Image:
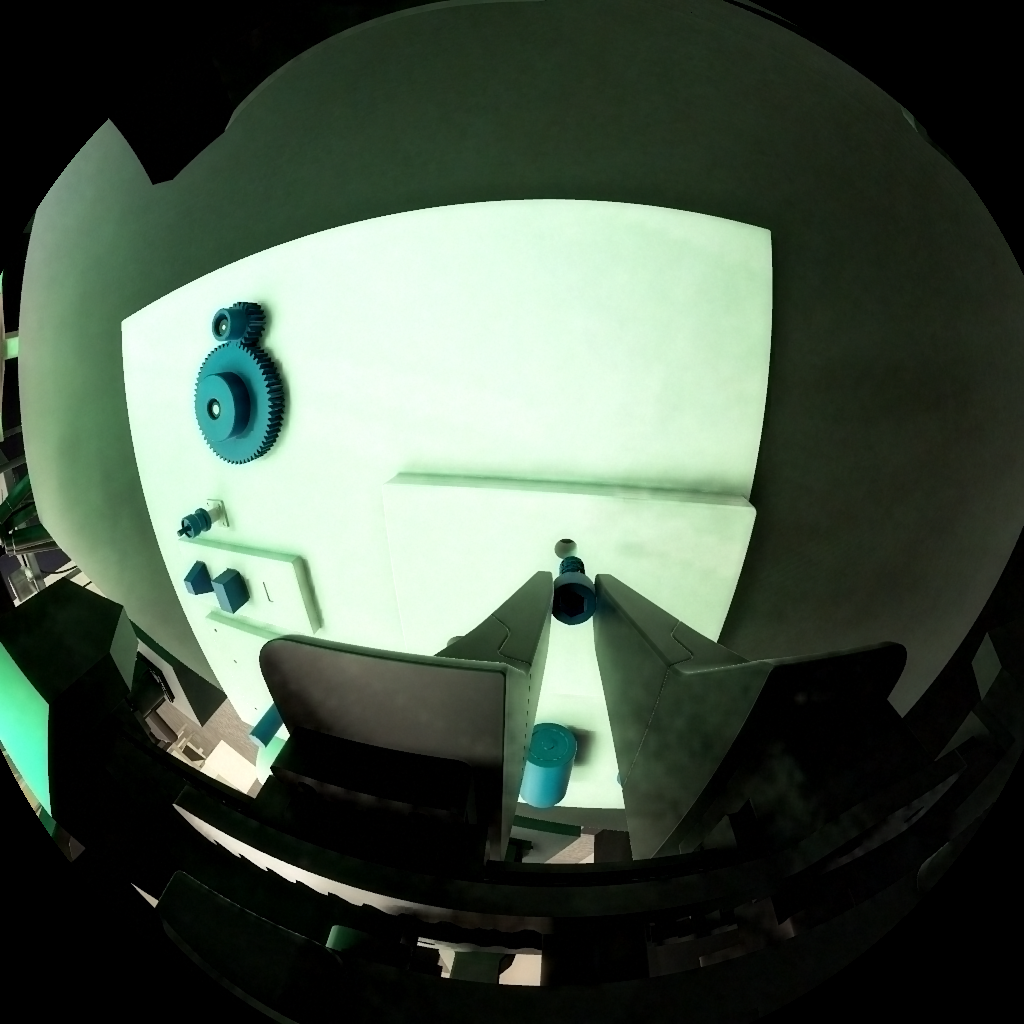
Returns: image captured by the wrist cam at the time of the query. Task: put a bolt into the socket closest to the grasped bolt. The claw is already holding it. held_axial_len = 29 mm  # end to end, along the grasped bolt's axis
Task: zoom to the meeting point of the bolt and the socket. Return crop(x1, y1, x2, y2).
crop(510, 470, 690, 650)
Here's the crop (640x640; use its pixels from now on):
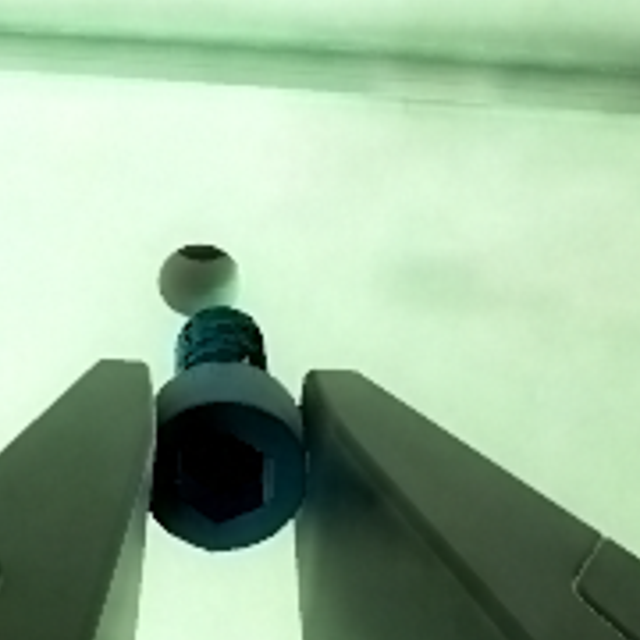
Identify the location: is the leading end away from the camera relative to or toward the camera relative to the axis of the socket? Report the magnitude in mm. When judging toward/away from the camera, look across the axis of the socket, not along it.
toward, 4.6 mm
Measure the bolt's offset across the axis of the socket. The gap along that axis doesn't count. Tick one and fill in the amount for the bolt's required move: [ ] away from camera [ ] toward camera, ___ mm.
Away from camera, 4.6 mm
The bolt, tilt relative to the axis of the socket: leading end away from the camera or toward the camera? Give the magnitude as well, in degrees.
away, 9°
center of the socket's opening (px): [200, 282]
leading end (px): [220, 345]
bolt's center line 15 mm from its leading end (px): [220, 410]
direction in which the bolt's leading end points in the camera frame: [0.14, -0.23, 0.96]
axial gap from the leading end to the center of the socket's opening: 21.2 mm
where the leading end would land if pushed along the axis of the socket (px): [222, 245]
